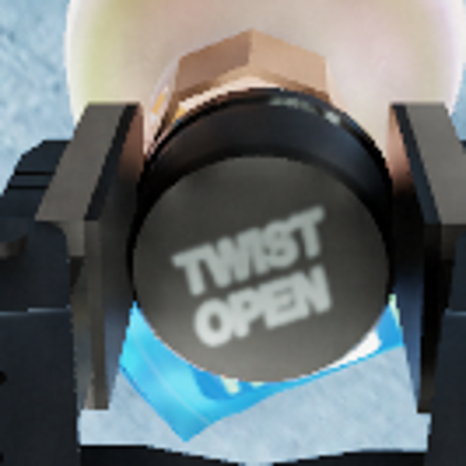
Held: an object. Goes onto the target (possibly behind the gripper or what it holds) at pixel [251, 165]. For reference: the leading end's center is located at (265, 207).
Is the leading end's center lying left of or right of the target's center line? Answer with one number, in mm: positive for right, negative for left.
2.0

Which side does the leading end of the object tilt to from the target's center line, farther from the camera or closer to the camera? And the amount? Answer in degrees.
farther, 1°

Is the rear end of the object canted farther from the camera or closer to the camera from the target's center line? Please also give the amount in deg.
closer, 1°

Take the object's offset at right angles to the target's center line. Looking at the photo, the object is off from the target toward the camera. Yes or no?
No

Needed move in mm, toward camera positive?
4.9 mm

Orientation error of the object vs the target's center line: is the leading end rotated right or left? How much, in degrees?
0°

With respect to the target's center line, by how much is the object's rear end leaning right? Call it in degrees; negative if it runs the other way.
0
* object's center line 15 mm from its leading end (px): (263, 265)
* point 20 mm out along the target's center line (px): (247, 240)
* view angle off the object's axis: 26°
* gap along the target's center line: 2.0 mm
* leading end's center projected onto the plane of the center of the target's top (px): (265, 200)
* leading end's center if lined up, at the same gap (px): (250, 172)
